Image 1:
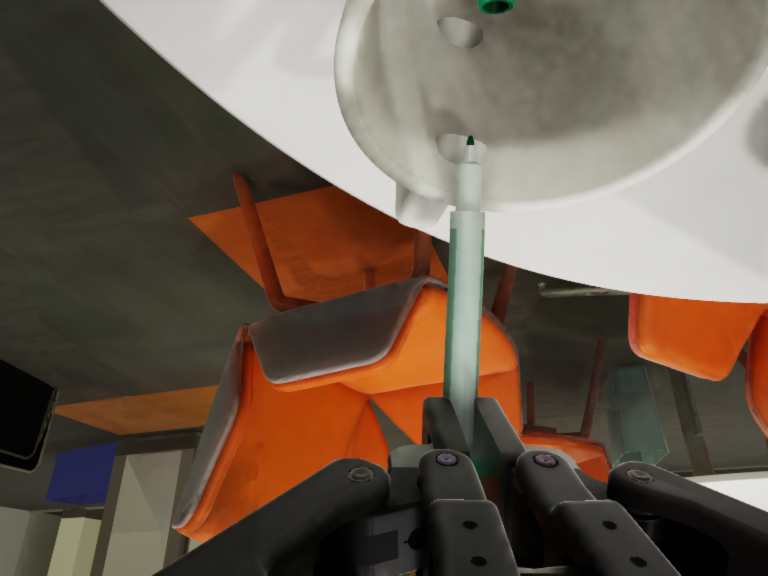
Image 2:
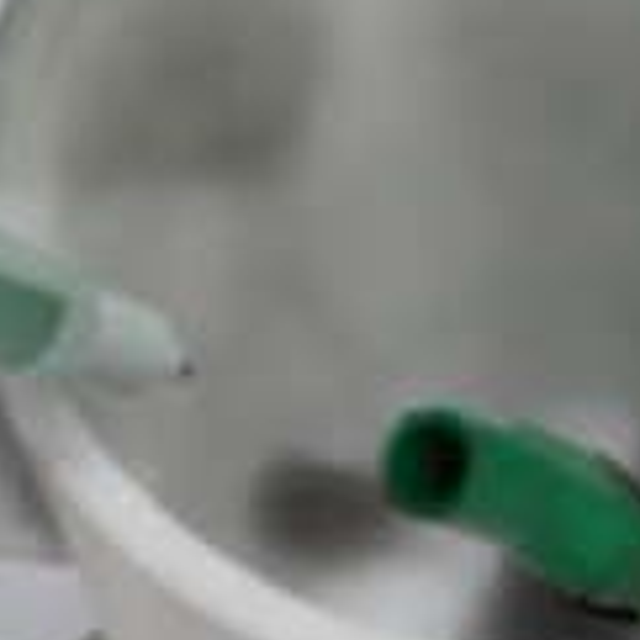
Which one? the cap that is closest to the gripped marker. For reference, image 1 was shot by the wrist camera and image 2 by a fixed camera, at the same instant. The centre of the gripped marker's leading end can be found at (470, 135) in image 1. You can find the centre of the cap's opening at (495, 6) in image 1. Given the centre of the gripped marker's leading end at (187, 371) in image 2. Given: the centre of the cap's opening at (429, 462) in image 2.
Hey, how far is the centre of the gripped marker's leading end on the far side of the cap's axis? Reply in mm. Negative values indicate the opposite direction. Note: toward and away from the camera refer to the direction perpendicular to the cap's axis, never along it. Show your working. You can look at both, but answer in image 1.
Image 1: leading end at (470, 135), cap at (495, 6)
Image 2: leading end at (187, 371), cap at (429, 462)
Let g be the gap along the axis, d the offset away from image 1's camera, and s the offset to the right in image 1
s ≈ -5.8 mm
In image 1 it looks 32.2 mm out along the axis: 0.93 g + 0.38 d + 0.01 s = 32.2
In image 2 it looks 0.2 mm across the axis (down is positive): 0.98 d + 0.2 s = 0.2
Solving: g = 34.1 mm, d = 1.4 mm
Answer: +1.4
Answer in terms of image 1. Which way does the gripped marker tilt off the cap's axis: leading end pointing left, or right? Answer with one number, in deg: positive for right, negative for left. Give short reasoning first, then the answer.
Leading end at (470, 135)
50 mm back along its center line: (463, 311)
If it were straight, that would be at (465, 312)
The difference has a component of 1.5 px left
At about 3.51 px/mm, that's 1.5 / 3.51 = 0.4 mm
Its rear end leans asin(0.4 / 50) = 0° that way
Answer: 0
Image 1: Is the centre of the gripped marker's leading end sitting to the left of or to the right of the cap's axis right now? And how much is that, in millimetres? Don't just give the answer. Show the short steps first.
Leading end at (470, 135), cap at (495, 6)
Gap along the axis ≈ 34.3 mm
Pushed straight in, it lands at (474, 10)
Its miss has a component of 21.3 px left
Scale that way ≈ 3.69 px/mm
Offset = 21.3 / 3.69 = 5.8 mm
Answer: 5.8 mm left
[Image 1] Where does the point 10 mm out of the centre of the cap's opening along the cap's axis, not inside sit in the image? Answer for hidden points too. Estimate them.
(494, 44)
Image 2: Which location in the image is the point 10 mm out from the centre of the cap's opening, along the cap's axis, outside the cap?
(380, 443)
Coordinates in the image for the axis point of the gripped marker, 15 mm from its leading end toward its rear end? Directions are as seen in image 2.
(89, 334)
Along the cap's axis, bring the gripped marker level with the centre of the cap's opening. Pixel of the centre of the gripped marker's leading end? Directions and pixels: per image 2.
(371, 443)
